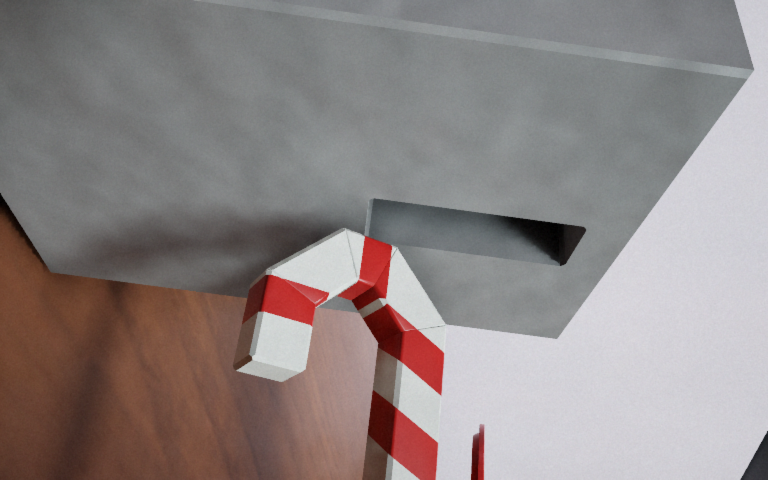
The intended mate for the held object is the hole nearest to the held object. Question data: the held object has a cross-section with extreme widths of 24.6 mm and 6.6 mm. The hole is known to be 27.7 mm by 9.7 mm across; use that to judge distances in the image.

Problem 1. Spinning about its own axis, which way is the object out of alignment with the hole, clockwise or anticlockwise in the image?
It's out clockwise.
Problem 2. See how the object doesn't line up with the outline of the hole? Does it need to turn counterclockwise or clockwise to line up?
counterclockwise
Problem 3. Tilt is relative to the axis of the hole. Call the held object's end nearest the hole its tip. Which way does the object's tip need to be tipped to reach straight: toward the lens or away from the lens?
Away from the lens, by 6°.
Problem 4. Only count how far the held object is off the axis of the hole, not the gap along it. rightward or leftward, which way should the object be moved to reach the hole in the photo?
rightward
